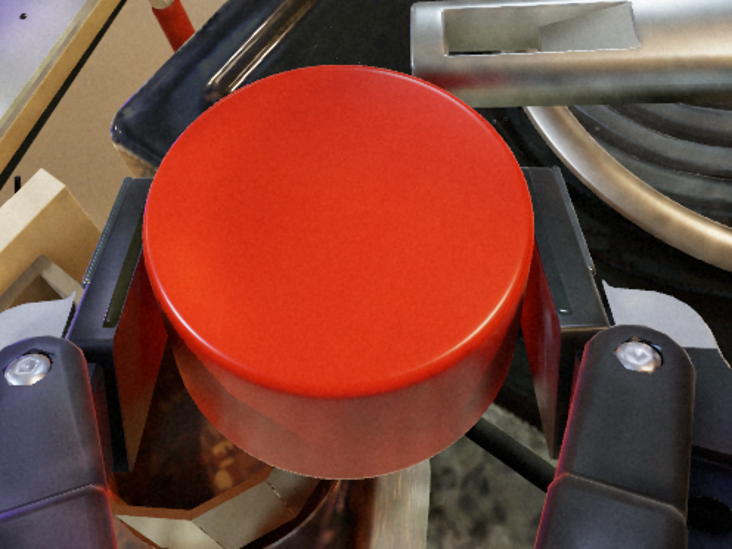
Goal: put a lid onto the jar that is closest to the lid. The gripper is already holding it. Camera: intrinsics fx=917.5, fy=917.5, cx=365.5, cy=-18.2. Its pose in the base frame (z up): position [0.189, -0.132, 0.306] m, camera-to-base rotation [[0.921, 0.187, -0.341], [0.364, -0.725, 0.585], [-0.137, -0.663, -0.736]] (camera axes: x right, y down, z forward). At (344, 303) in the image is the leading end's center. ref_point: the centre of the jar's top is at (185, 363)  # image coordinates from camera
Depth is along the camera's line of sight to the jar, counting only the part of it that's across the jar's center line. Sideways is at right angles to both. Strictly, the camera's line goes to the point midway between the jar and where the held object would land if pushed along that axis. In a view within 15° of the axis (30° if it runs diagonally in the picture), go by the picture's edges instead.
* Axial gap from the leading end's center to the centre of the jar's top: 14.9 mm
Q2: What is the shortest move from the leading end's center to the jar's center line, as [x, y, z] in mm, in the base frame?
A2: [-27.2, -13.7, 0.0]
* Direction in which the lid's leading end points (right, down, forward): [0.01, 0.73, 0.68]
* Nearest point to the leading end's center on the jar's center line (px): (159, 330)
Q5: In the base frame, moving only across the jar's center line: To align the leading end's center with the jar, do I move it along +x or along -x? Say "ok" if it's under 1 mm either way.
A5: -x
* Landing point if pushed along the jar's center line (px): (357, 338)
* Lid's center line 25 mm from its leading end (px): (339, 217)
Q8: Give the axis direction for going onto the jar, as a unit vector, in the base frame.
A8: [0.00, 0.00, -1.00]
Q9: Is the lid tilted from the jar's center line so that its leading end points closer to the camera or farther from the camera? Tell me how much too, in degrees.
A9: 0 degrees
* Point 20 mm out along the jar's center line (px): (150, 317)
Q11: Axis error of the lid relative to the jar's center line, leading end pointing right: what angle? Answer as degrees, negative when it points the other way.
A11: -9
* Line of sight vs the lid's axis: 28 degrees
